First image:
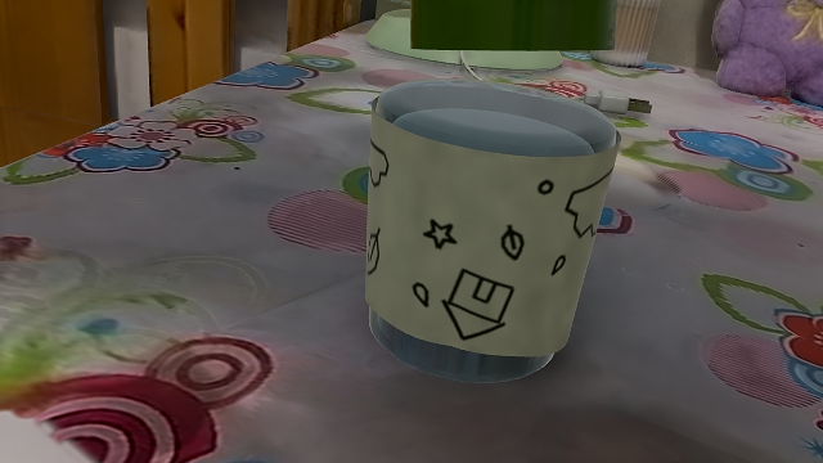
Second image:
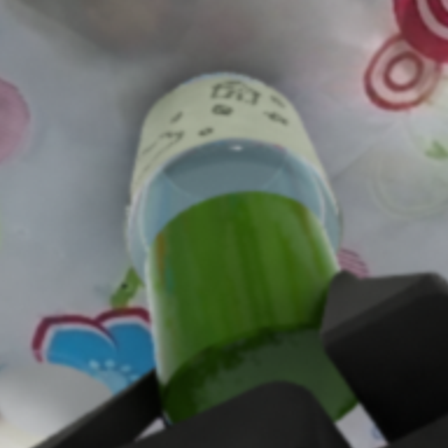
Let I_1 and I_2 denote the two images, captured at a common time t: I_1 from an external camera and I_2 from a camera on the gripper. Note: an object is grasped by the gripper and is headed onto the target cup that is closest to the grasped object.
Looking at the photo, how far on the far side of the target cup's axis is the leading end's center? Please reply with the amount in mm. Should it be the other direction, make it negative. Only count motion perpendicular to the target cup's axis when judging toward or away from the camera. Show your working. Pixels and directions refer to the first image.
The first image: leading end at (510,48), target cup at (497,104)
The second image: leading end at (238,263), target cup at (235,243)
Let g be the gap along the axis, d the offset away from the first image's camera, and s the offset to the right in the first image
s ≈ 1.2 mm
In the first image it looks 14.5 mm out along the axis: 0.97 g + 0.23 d = 14.5
In the second image it looks 5.7 mm out along the axis: 0.56 g + 0.78 d - 0.27 s = 5.7
Solving: g = 15.8 mm, d = -3.6 mm
Answer: -3.6
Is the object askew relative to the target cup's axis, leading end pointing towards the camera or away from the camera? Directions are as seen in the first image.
Towards
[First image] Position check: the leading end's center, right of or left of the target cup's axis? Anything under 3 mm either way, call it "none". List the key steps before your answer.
Leading end at (510,48), target cup at (497,104)
Gap along the axis ≈ 15.7 mm
Pushed straight on, it lands at (501,108)
Its miss has a component of 4.5 px right
Scale that way ≈ 3.73 px/mm
Offset = 4.5 / 3.73 = 1.2 mm
Answer: none
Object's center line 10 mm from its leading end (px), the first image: (512,8)
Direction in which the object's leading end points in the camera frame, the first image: [0.00, 0.97, 0.26]
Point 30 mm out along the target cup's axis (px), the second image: (244,305)
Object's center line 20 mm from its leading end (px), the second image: (251,317)
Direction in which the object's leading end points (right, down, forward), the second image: [-0.17, -0.54, 0.82]
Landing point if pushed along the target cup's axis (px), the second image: (234,233)
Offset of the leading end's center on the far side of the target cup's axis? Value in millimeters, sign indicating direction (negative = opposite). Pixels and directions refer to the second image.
-3.7
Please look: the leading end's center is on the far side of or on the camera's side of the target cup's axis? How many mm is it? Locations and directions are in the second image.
3.7 mm to the camera's side
